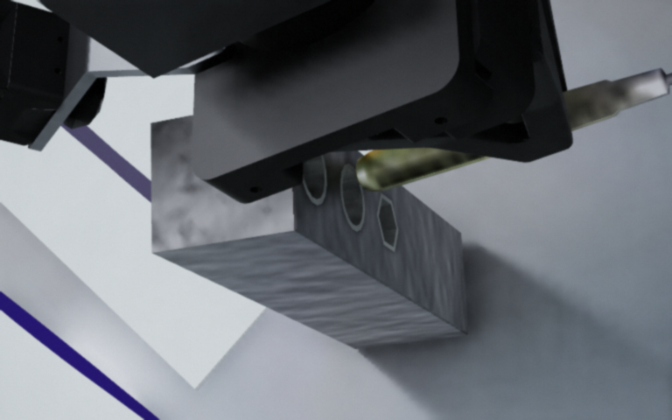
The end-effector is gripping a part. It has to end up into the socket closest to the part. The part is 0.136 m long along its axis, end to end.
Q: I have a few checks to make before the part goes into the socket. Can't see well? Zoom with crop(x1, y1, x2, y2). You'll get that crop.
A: crop(300, 120, 470, 290)
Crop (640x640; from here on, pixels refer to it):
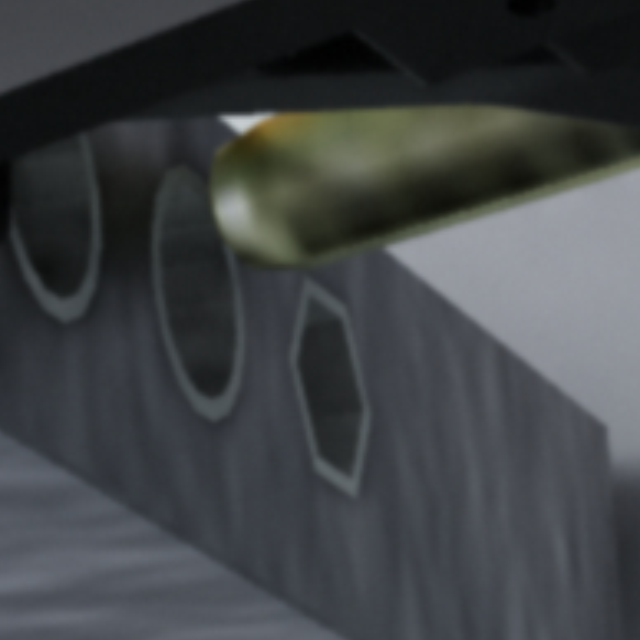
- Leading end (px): (224, 213)
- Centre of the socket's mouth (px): (198, 292)
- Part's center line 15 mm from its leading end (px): (408, 155)
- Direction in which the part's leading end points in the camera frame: [-0.87, 0.26, 0.42]
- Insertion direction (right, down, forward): [-0.93, 0.15, 0.35]
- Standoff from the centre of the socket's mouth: 1.1 mm
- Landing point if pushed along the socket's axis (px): (210, 215)
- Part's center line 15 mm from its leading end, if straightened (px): (420, 180)
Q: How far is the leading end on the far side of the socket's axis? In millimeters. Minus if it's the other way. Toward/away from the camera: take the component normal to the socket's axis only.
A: 5.2
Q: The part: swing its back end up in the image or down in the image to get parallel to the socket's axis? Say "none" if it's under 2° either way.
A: Down
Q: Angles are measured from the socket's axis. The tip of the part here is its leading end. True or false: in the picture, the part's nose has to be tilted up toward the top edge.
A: True
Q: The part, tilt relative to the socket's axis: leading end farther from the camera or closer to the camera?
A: Farther
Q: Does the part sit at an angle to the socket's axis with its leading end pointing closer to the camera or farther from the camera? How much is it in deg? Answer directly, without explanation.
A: 5° farther
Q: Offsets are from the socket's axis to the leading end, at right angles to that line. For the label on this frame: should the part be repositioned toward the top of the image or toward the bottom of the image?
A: Bottom
